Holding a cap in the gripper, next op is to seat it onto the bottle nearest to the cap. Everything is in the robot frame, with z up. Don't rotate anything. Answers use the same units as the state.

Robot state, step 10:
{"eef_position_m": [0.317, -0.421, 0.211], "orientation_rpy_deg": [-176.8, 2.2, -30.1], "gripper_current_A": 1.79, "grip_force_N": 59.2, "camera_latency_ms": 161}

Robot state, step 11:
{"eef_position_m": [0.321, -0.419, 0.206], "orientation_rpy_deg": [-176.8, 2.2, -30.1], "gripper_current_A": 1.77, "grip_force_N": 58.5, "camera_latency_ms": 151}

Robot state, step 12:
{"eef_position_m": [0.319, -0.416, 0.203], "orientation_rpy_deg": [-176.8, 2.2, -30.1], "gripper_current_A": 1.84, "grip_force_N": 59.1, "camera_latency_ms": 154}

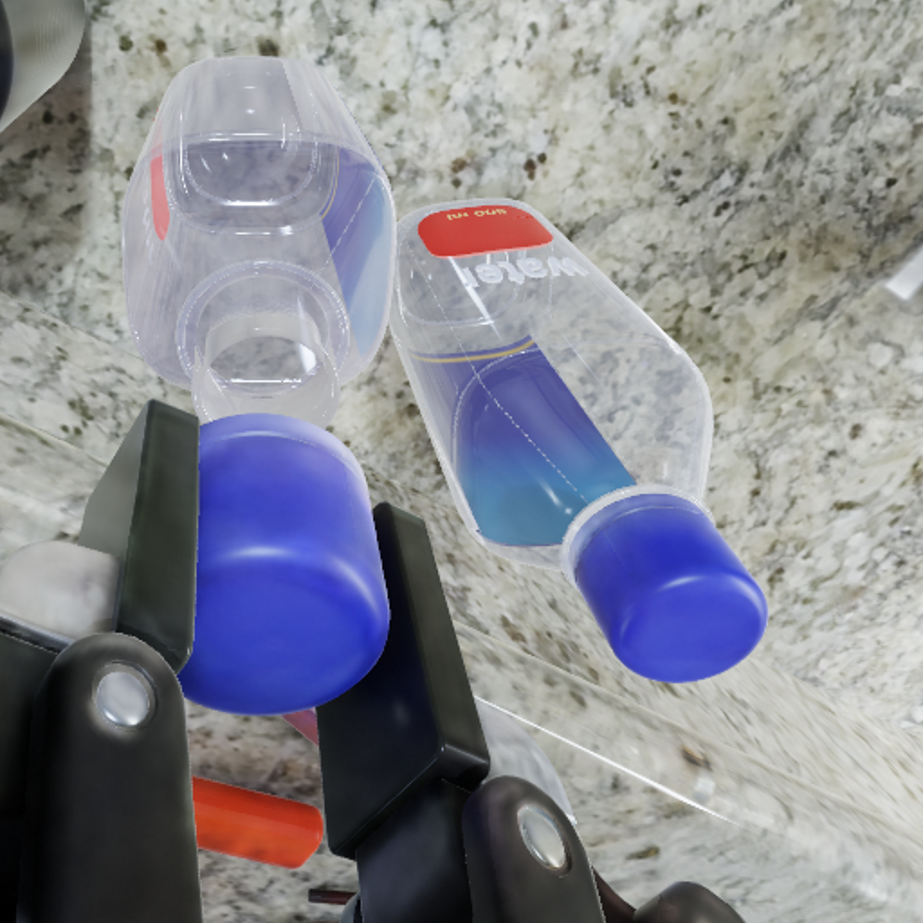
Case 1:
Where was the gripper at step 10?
[0.317, -0.421, 0.211]
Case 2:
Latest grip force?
59.1 N
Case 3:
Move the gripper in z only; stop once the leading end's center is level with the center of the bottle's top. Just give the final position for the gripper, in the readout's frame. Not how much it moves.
[0.319, -0.416, 0.176]
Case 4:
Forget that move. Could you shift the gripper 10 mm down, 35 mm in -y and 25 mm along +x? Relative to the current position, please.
[0.025, -0.035, -0.010]
